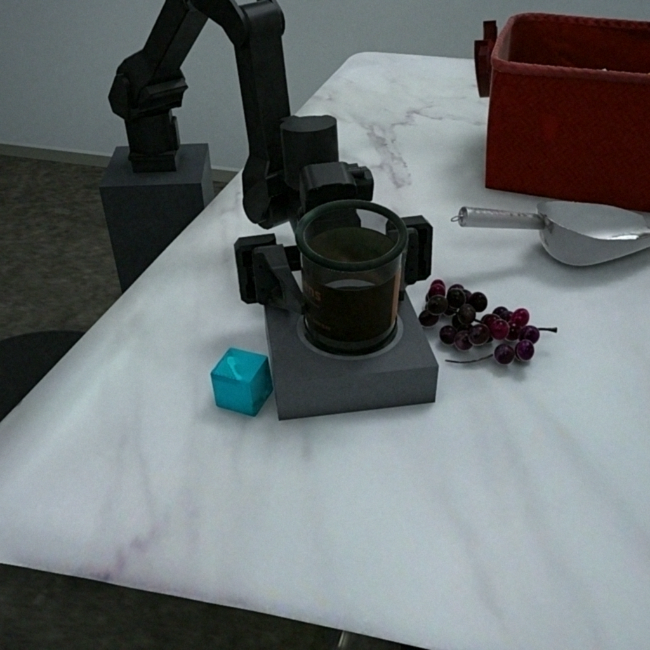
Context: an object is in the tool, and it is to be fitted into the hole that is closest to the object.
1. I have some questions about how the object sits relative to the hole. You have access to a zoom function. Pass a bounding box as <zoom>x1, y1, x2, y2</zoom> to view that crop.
<zoom>250, 140, 460, 350</zoom>
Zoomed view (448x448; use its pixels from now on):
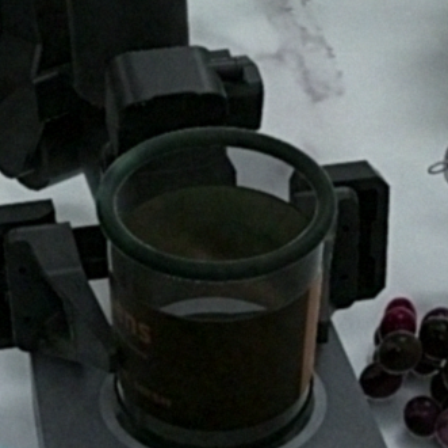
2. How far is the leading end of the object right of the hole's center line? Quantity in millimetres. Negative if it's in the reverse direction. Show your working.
Leading end at (213, 386), hole at (212, 397)
Gap along the axis ≈ 6.3 mm
Pushed straight in, it lands at (213, 398)
Its miss has a component of 0.5 px right
Scale that way ≈ 2.36 px/mm
Offset = 0.5 / 2.36 = 0.2 mm
=> 0.2
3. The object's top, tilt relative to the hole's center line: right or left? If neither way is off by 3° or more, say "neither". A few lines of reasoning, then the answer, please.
Leading end at (213, 386)
50 mm back along its center line: (214, 295)
If it were straight, that would be at (214, 285)
The difference has a component of 0.3 px right
At about 2.5 px/mm, that's 0.3 / 2.5 = 0.1 mm
Its top leans asin(0.1 / 50) = 0° that way
=> neither
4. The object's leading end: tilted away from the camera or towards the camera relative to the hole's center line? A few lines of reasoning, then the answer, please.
Leading end at (213, 386)
50 mm back along its center line: (214, 295)
If it were straight, that would be at (214, 285)
The difference has a component of 9.0 px towards the camera
At about 1.36 px/mm, that's 9.0 / 1.36 = 6.6 mm
Its top leans asin(6.6 / 50) = 8° that way, so its leading end points away from the camera
=> away
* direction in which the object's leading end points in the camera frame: [0.02, 0.72, 0.70]
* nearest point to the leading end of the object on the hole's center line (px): (212, 385)
